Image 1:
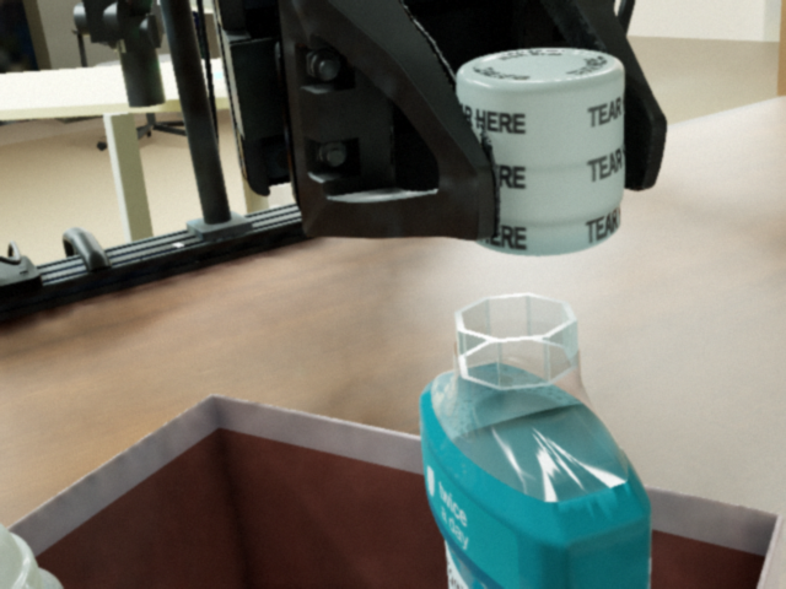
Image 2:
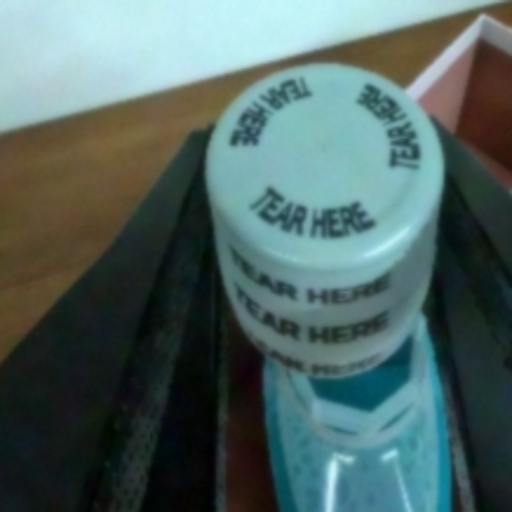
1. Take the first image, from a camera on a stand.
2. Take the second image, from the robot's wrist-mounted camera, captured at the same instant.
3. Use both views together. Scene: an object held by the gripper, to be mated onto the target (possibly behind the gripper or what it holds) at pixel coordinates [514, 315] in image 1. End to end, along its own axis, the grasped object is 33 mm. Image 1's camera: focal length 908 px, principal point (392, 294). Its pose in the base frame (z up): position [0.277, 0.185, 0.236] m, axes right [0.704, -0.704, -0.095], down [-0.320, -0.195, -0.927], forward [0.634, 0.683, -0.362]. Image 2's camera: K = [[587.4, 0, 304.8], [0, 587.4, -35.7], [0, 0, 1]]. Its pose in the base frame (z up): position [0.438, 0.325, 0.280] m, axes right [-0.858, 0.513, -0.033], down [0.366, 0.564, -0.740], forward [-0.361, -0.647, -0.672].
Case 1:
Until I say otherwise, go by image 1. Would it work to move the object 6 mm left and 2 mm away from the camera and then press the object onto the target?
No. Swing the object's rear end 5° away from the camera, pivoting on its lower end. Then make that move, and slide it straight on.
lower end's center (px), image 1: (539, 226)
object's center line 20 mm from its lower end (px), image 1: (539, 129)
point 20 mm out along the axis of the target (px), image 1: (509, 226)
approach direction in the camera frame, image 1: [0.09, 0.93, 0.36]
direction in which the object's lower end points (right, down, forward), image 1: [0.07, 0.89, 0.44]
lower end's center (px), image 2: (326, 267)
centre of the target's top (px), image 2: (355, 333)
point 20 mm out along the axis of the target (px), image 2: (358, 293)
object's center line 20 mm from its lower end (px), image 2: (324, 199)
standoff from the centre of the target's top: 20 mm
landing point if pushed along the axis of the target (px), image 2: (327, 310)
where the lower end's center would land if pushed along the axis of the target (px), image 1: (542, 318)
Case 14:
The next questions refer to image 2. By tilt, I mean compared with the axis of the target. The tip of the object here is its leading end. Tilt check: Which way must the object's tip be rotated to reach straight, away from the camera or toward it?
The tip must be rotated 5° away from the camera.
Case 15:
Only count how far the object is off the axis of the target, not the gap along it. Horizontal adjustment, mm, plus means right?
5 mm
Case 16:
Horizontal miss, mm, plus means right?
-5 mm
